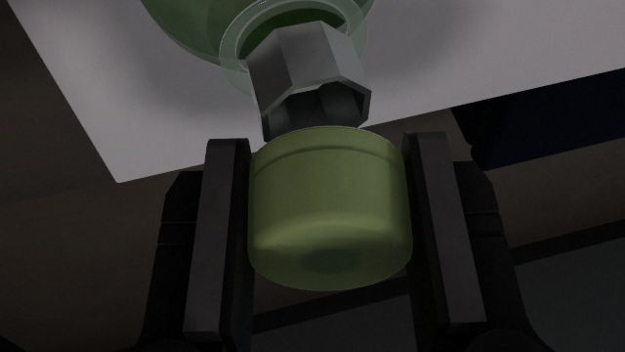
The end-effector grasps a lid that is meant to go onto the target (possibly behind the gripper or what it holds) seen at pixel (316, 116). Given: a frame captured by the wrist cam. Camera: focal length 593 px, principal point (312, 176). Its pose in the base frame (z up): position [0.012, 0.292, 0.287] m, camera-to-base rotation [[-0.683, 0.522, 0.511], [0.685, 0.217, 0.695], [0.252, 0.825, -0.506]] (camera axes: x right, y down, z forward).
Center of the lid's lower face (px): (326, 173)
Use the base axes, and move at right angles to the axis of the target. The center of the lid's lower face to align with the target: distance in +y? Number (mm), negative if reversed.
+1.3
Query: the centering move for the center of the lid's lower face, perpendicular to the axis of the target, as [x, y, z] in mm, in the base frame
[-1.0, 1.3, 0.0]
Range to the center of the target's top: 11.9 cm
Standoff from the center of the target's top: 13.4 mm
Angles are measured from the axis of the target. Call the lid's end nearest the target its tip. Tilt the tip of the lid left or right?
Left
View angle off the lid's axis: 57 degrees
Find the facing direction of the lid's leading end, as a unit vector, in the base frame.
[-0.14, 0.18, -0.97]
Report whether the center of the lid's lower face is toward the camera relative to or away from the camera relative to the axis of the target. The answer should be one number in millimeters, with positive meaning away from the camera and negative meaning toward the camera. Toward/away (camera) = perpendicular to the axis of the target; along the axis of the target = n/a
-0.5
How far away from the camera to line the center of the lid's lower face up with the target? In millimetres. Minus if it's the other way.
+0.5
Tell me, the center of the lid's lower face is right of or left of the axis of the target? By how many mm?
Left, 1.6 mm
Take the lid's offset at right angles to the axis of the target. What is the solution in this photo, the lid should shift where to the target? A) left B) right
B
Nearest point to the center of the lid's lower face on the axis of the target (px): (334, 172)
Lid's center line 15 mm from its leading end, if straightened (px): (349, 244)
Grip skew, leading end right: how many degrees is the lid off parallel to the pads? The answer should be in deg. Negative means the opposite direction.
0
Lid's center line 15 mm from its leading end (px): (330, 245)
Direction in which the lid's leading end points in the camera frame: [-0.03, -0.84, 0.55]
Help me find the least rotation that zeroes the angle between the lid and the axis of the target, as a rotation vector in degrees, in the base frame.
[-10, -8, 0]
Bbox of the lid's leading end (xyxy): [248, 125, 404, 212]
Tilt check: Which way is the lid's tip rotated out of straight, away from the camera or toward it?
The tip is rotated 4° away from the camera.
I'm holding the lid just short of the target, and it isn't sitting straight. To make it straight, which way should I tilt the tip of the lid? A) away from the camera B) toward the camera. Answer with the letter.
B
